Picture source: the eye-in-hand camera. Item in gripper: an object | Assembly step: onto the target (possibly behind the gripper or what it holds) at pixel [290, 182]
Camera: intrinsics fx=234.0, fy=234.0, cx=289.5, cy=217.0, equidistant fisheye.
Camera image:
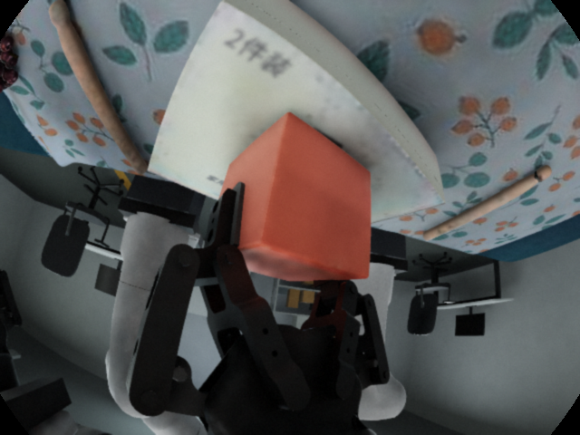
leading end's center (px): (297, 165)
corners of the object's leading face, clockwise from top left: (229, 163), (289, 109), (371, 171), (302, 199)
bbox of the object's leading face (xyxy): [229, 109, 371, 199]
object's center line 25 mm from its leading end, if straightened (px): (292, 199)
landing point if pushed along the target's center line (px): (297, 164)
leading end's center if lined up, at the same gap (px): (290, 183)

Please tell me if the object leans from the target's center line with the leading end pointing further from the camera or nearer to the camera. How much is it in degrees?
0 degrees

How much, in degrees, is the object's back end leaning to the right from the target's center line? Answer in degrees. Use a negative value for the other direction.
-1

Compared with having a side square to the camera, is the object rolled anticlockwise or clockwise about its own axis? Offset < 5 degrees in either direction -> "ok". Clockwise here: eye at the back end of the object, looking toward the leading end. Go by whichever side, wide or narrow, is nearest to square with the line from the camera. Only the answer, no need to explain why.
clockwise

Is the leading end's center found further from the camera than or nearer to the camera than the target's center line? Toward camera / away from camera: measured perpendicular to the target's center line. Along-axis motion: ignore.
nearer

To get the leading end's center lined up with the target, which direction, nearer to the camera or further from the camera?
further
